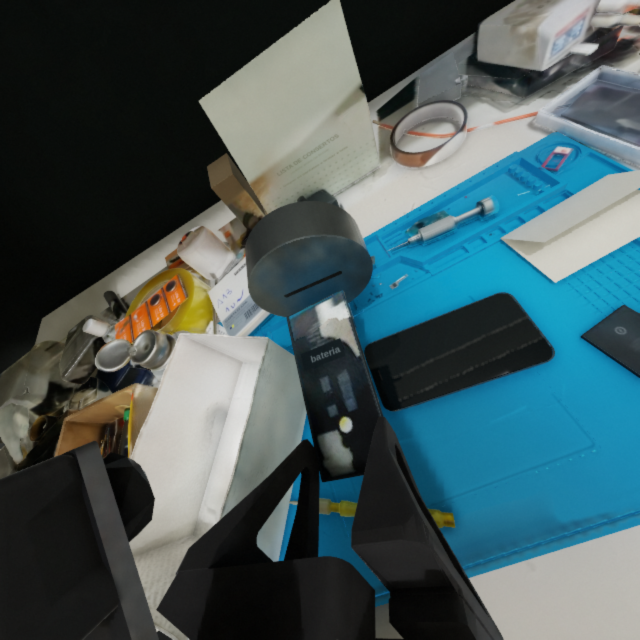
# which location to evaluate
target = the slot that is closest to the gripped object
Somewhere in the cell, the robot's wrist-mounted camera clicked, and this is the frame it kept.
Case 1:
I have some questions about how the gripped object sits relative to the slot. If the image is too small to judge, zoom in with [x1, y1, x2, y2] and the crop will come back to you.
[170, 210, 530, 570]
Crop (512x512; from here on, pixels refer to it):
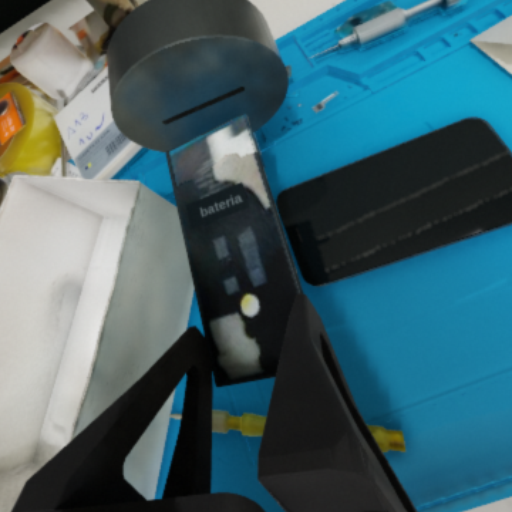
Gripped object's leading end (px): [204, 133]
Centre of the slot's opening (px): [202, 106]
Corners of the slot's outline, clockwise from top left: [161, 121], [243, 86], [245, 90], [164, 125]
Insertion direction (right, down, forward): [-0.20, -0.84, 0.50]

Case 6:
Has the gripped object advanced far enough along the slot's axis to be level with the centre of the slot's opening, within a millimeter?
No
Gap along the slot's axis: 20.1 mm
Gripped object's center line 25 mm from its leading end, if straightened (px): [214, 177]
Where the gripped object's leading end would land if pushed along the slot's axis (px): [196, 102]

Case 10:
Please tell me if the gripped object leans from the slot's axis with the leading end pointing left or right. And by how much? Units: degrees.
Left, 1°

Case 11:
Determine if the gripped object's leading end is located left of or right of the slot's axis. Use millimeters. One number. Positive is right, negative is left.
-2.4

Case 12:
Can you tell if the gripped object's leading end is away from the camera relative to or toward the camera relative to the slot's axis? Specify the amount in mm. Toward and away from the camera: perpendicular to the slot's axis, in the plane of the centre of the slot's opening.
Toward, 4.4 mm

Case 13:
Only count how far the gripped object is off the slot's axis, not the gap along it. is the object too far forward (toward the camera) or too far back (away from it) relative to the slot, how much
too far forward, 4.4 mm

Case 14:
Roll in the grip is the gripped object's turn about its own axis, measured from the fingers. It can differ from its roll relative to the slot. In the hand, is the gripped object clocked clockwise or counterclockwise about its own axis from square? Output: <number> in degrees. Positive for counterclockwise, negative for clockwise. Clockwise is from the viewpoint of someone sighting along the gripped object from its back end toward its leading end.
0

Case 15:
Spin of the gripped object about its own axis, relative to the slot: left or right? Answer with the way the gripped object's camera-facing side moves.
Left

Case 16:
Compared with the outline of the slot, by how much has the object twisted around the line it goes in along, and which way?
Anticlockwise, 9°.

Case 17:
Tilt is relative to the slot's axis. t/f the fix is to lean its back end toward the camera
true
